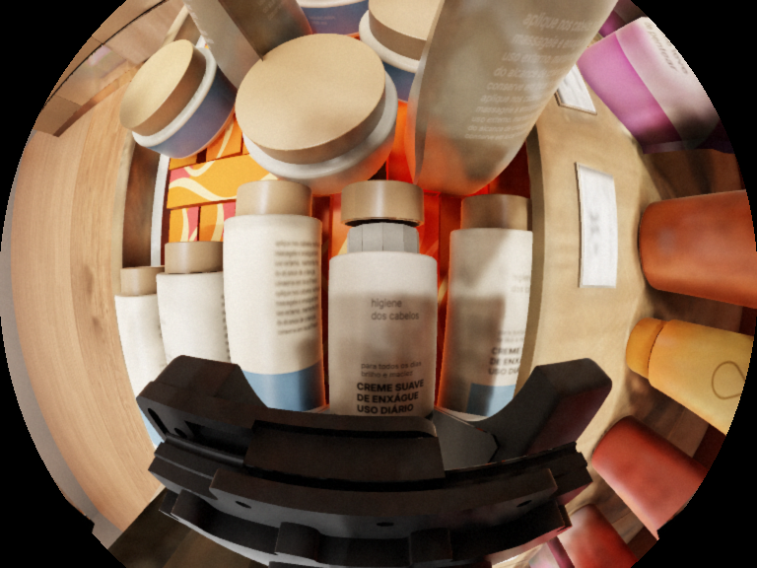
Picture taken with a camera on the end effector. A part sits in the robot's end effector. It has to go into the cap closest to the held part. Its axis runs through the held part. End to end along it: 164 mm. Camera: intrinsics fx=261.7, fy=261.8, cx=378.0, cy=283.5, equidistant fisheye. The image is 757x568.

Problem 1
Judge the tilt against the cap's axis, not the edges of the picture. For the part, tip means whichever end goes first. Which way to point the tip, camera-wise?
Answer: Toward the camera.

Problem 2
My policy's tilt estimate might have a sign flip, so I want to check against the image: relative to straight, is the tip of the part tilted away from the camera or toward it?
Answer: The tip is tilted away from the camera.
